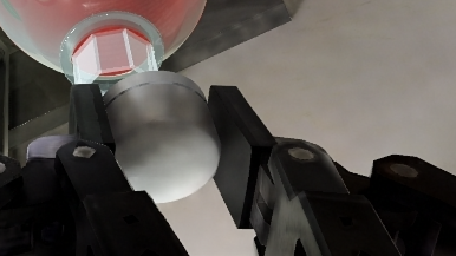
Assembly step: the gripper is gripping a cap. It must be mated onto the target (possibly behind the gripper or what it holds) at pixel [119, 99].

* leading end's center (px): (150, 114)
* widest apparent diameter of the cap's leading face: 113 px
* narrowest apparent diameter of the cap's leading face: 84 px
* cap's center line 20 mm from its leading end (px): (163, 165)
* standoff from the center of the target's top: 7.0 mm
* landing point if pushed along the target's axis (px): (146, 98)
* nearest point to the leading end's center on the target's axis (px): (122, 116)

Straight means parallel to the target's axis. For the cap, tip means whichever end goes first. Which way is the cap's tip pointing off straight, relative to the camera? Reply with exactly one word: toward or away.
away

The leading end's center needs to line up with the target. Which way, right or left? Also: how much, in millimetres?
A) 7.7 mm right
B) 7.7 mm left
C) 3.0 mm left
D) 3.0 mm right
B

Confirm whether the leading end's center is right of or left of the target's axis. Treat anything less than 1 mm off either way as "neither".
right
